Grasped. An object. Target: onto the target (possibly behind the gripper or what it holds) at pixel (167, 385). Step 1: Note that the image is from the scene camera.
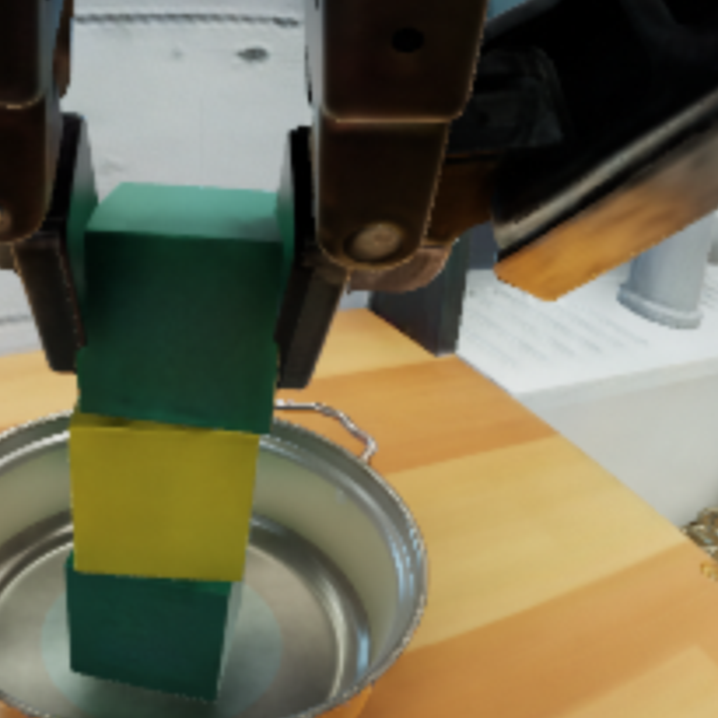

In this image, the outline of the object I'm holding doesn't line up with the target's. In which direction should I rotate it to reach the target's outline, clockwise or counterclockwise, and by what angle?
Counterclockwise, 8°.
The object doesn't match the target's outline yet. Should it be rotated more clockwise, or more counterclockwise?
It should be rotated more counterclockwise.
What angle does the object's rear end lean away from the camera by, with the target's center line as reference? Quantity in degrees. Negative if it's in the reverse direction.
-1
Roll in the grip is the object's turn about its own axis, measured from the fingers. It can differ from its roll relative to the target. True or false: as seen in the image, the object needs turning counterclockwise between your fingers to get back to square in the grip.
True
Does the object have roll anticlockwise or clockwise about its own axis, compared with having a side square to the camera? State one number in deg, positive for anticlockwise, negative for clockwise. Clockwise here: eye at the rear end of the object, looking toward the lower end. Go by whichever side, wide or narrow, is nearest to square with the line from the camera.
-8
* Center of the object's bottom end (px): (188, 381)
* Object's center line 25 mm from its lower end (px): (191, 233)
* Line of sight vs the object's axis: 62°
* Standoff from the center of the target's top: 1 mm
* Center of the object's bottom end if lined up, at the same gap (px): (167, 378)
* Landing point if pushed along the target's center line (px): (188, 387)
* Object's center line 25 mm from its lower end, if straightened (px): (192, 232)
